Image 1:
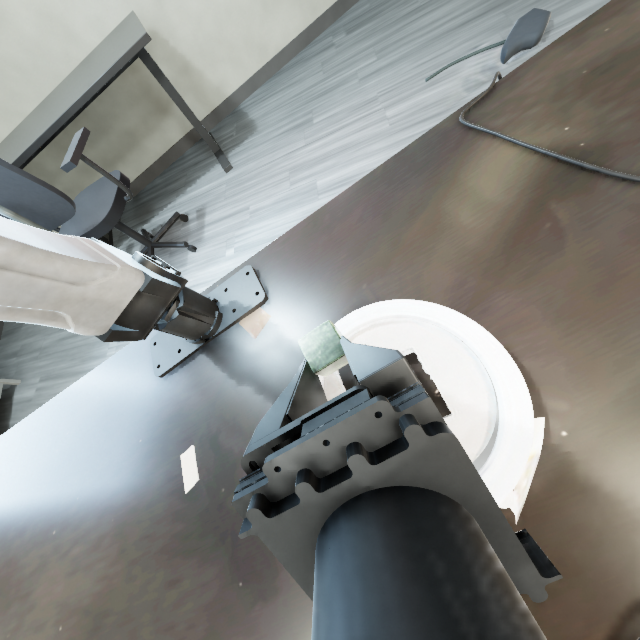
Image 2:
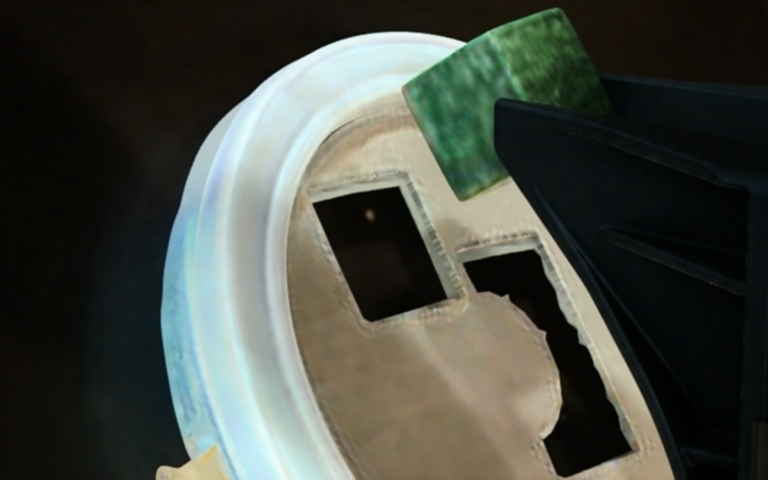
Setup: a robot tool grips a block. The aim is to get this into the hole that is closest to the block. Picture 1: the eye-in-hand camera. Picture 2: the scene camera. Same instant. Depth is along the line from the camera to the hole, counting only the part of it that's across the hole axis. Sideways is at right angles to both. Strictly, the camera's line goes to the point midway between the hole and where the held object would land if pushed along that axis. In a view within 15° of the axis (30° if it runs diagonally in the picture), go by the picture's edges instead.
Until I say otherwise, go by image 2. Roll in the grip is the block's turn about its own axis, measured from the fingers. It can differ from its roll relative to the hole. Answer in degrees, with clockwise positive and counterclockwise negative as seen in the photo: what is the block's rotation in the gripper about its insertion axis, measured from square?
-2°
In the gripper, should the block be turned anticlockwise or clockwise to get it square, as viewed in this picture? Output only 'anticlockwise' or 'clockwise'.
clockwise
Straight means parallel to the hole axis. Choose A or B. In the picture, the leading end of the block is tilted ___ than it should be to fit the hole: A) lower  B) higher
B
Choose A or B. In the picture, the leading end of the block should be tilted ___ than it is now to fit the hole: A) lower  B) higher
A
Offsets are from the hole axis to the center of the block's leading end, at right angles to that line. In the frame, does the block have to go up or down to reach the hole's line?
It has to go down in the frame.
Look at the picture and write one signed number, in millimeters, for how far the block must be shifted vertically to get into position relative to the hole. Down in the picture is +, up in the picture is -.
+11 mm
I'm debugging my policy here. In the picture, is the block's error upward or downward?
Upward
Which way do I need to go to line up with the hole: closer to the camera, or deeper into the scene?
Deeper into the scene.
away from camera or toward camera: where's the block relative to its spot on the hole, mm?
toward camera, 5 mm
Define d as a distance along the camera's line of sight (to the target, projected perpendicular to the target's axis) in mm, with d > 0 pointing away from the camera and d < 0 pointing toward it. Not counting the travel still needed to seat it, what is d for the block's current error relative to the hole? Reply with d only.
-5
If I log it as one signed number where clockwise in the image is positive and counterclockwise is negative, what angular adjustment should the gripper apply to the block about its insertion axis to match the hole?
6°
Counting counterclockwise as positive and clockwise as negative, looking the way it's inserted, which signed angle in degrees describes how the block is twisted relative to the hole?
6°
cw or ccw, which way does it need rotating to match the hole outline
cw
